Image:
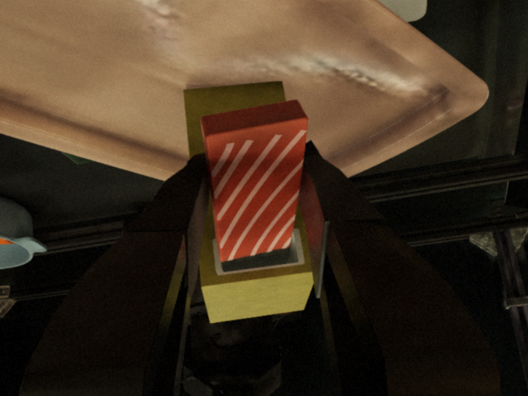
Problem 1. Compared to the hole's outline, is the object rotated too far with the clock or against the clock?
against

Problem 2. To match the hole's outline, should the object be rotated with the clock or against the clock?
with

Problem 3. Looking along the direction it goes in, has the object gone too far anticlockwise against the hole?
Yes

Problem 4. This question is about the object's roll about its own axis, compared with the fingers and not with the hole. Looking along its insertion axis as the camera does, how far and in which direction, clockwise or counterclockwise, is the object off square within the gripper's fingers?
It's 12° counterclockwise off square in the fingers.

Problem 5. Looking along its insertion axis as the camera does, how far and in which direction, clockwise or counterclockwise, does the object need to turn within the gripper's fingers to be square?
It needs to turn 12° clockwise in the fingers.

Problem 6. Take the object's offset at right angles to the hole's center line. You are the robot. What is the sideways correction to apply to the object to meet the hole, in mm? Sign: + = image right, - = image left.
+2 mm

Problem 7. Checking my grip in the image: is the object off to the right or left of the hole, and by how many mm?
Left, 2 mm

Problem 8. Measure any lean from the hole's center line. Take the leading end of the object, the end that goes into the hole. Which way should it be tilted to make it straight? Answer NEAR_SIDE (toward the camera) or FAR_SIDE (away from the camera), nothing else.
FAR_SIDE

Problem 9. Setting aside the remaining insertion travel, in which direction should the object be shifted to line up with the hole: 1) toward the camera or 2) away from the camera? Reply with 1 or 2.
1

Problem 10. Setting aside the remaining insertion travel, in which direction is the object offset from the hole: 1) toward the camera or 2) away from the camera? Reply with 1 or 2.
2
